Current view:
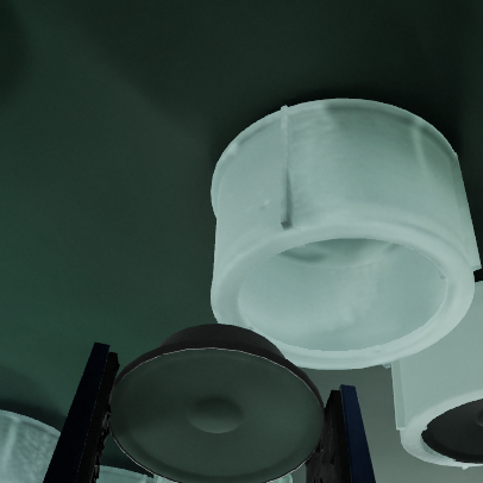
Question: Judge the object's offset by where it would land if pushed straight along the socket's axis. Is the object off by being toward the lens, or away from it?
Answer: Away from the lens, 19.8 mm.
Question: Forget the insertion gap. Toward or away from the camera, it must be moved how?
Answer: Toward the camera
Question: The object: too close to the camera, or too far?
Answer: Too far
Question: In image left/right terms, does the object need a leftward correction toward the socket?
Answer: No
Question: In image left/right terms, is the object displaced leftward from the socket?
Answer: Yes
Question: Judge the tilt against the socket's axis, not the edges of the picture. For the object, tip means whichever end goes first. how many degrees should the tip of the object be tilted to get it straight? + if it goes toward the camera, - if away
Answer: +16°
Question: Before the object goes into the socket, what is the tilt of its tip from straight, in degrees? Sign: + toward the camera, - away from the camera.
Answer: -16°
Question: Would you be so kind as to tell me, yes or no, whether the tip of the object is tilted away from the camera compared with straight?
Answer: Yes
